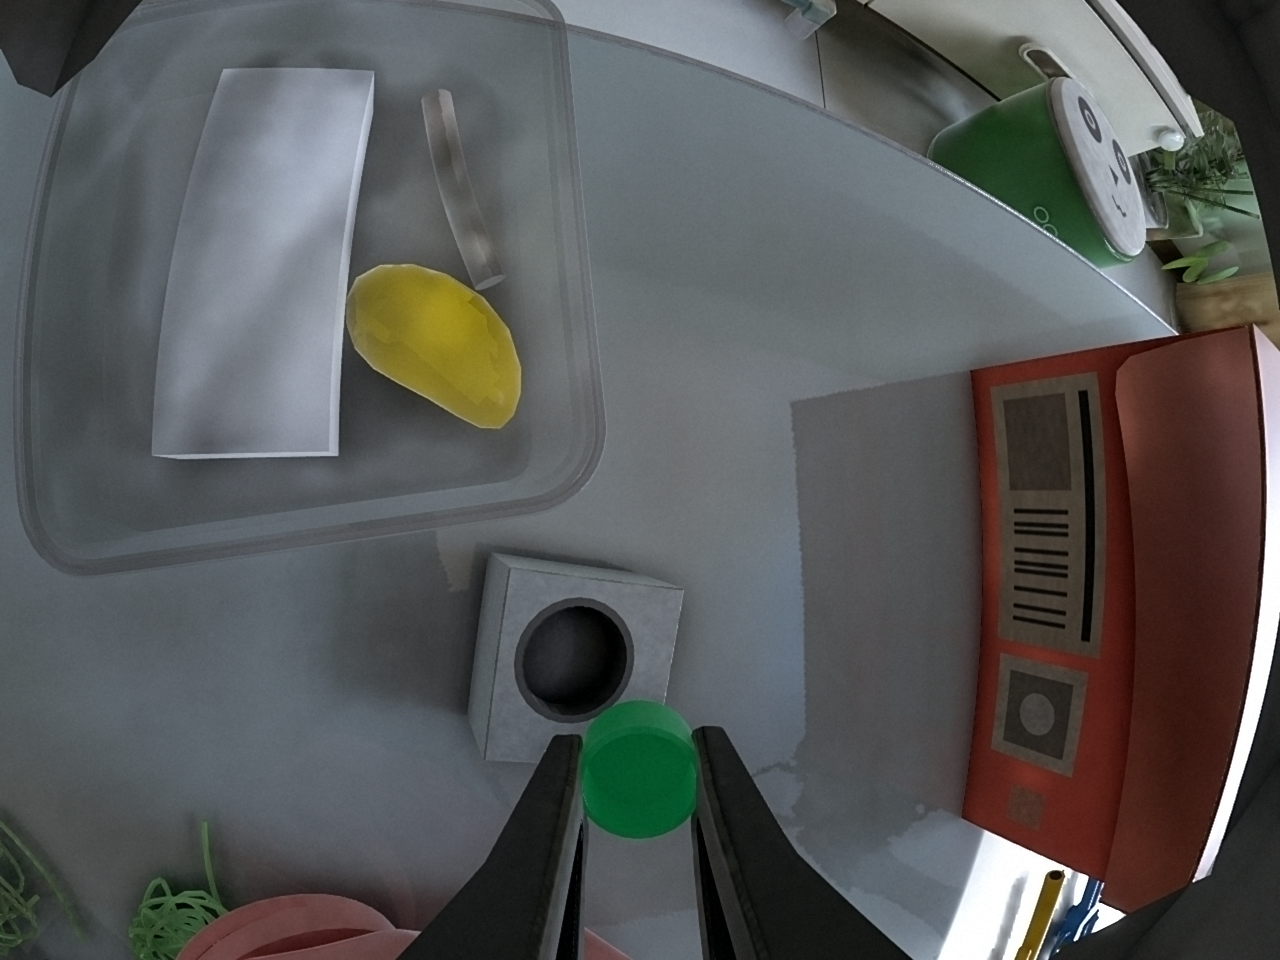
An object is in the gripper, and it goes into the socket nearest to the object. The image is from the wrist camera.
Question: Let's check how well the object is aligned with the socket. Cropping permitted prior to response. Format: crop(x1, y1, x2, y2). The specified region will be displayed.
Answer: crop(440, 570, 790, 920)
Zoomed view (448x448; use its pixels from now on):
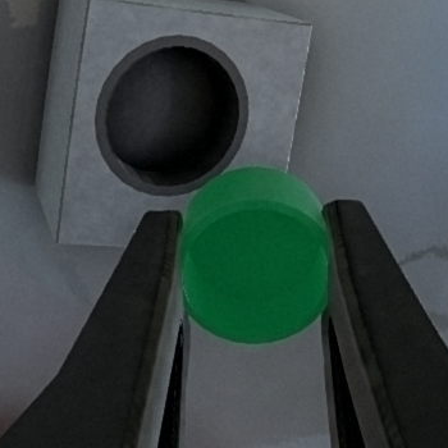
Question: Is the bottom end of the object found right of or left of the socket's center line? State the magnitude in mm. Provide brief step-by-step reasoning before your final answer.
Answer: Leading end at (254, 235), socket at (174, 118)
Gap along the axis ≈ 23.2 mm
Pushed straight in, it lands at (199, 180)
Its miss has a component of 24.3 px right
Scale that way ≈ 5.83 px/mm
Offset = 24.3 / 5.83 = 4.2 mm
So: 4.2 mm right
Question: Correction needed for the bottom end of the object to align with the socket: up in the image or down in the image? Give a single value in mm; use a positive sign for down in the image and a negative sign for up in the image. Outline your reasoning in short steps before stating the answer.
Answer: Leading end at (254, 235), socket at (174, 118)
Gap along the axis ≈ 23.2 mm
Pushed straight in, it lands at (199, 180)
Its miss has a component of 65.0 px down in the image
Scale that way ≈ 5.64 px/mm
Offset = 65.0 / 5.64 = 11.5 mm
So: -11.5
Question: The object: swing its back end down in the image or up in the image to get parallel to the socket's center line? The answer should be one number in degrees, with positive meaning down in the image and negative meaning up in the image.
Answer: -1
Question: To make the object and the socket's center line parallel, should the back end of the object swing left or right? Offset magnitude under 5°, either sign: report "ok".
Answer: Right
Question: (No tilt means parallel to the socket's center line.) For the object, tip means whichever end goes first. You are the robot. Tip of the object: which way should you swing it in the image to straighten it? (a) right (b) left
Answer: b
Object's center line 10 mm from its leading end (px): (255, 269)
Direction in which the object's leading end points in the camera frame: [-0.02, 0.00, 1.00]
